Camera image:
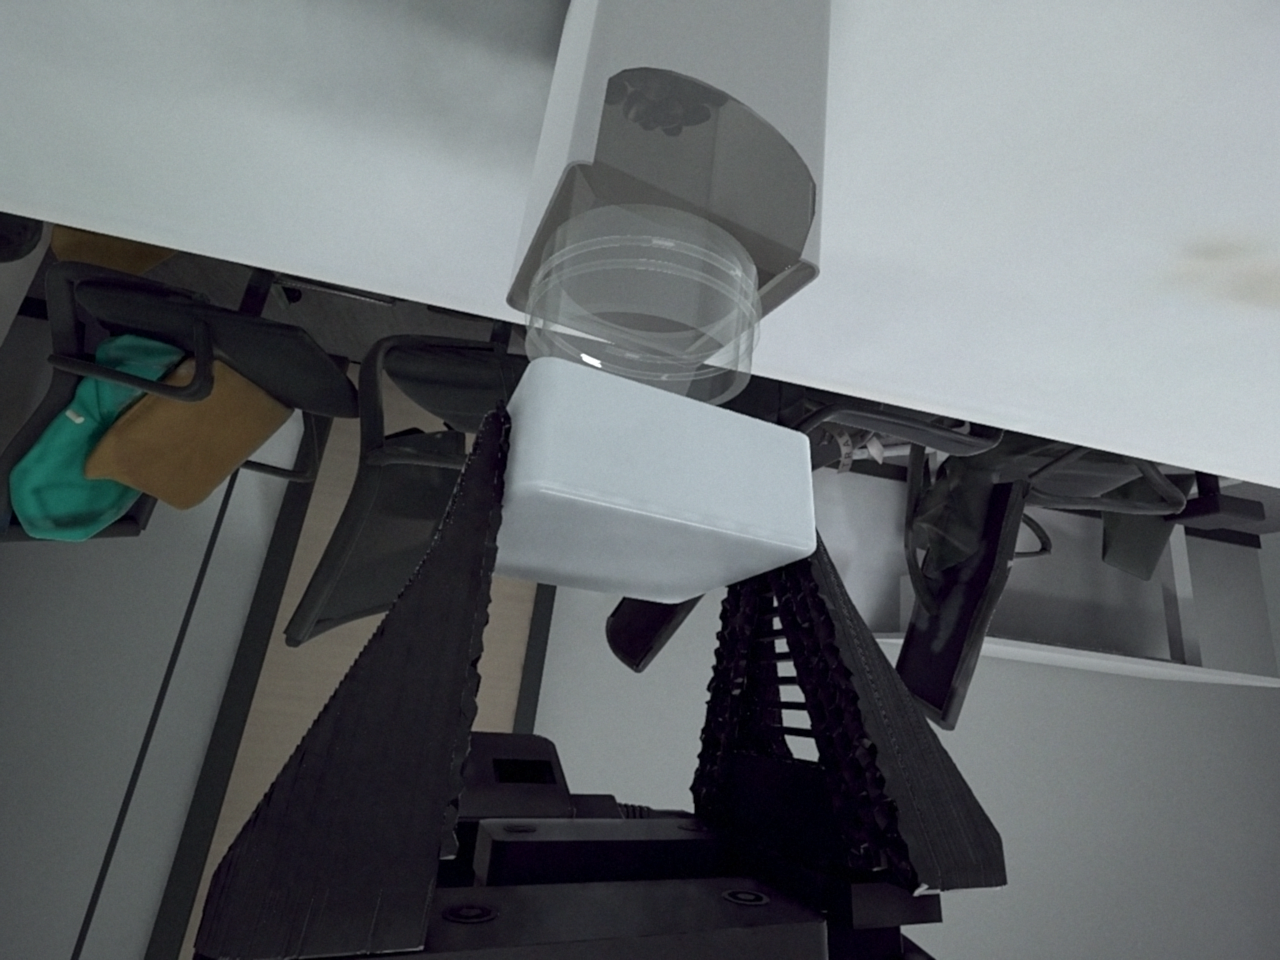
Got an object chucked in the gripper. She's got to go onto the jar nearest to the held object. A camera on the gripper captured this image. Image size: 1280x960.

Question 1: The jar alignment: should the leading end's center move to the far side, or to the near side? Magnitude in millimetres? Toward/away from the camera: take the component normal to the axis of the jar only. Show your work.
Leading end at (626, 458), jar at (637, 367)
Gap along the axis ≈ 21.3 mm
Pushed straight on, it lands at (637, 373)
Its miss has a component of 6.3 px to the far side
Scale that way ≈ 1.93 px/mm
Offset = 6.3 / 1.93 = 3.3 mm
So: Near side, 3.3 mm

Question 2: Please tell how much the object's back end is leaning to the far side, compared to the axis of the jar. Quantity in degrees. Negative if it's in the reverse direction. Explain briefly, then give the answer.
If it were straight, the object would be seen about 72° from end-on
It's seen about 64° from end-on
Its back end leans 72 - 64 = 8° to the near side, so its leading end points to the far side
So: -8

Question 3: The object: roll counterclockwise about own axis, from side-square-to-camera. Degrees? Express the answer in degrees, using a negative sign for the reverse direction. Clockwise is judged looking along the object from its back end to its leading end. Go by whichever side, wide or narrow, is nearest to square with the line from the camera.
-22

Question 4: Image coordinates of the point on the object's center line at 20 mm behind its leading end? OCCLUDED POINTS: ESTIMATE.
(620, 542)

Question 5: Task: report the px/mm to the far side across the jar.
2.0

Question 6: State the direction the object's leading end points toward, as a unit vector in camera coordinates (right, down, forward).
[0.05, -0.91, 0.41]

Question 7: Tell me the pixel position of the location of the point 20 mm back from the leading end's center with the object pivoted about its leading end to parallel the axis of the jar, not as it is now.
(614, 545)
